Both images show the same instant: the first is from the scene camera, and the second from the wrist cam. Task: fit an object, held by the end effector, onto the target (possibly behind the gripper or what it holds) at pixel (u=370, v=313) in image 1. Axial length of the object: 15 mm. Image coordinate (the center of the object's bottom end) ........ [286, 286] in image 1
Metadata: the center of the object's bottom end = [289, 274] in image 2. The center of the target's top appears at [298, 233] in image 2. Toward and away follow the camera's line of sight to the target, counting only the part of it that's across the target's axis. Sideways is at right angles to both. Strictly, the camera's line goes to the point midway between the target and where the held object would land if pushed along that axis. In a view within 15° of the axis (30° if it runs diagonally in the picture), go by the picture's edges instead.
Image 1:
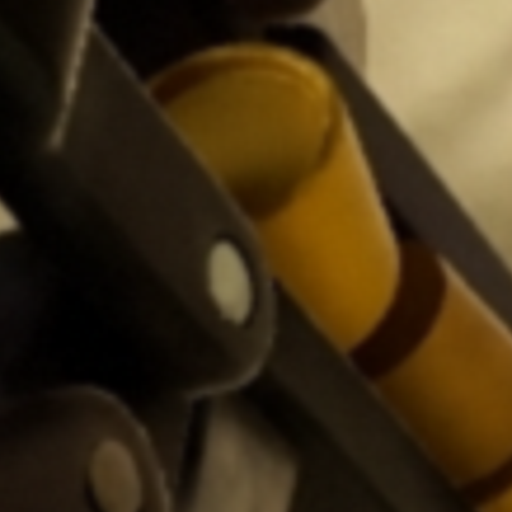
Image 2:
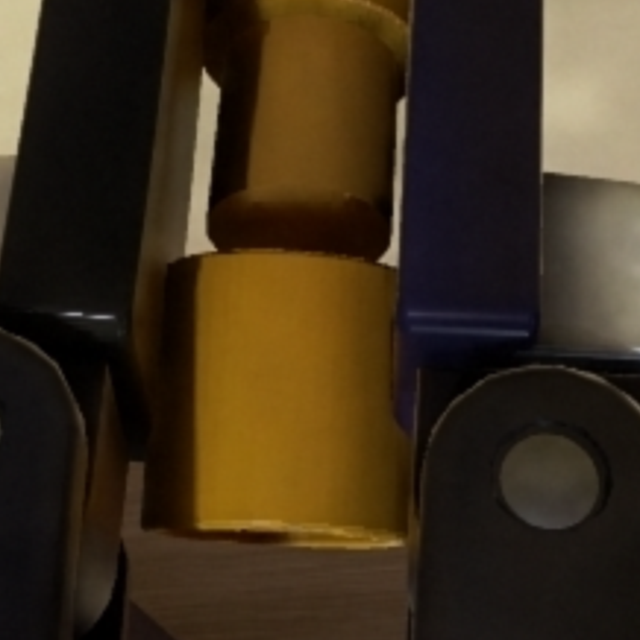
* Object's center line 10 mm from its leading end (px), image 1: [244, 189]
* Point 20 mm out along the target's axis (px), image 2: [276, 540]
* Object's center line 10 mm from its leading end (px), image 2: [280, 444]
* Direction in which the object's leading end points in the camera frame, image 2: [0.04, -0.96, 0.29]
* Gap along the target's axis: 4.9 mm
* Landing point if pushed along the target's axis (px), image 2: [294, 204]
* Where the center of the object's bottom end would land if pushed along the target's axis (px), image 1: [326, 327]
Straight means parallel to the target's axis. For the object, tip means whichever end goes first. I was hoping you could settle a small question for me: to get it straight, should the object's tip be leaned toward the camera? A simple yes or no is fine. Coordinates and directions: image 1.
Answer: Yes
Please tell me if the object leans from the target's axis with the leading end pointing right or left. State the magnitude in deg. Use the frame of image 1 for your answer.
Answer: Left, 14°
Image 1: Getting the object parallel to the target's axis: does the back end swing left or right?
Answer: Left
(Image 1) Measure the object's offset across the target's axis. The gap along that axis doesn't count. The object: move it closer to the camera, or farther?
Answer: Closer
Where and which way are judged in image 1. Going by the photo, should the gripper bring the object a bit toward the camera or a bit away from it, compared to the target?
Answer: A bit toward the camera, 2.1 mm.
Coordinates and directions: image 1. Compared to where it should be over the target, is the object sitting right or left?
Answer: left
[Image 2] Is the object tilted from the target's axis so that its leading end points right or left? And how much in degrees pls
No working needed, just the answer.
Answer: Left, 1°
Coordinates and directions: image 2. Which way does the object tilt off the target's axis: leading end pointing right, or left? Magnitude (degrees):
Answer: Left, 1°
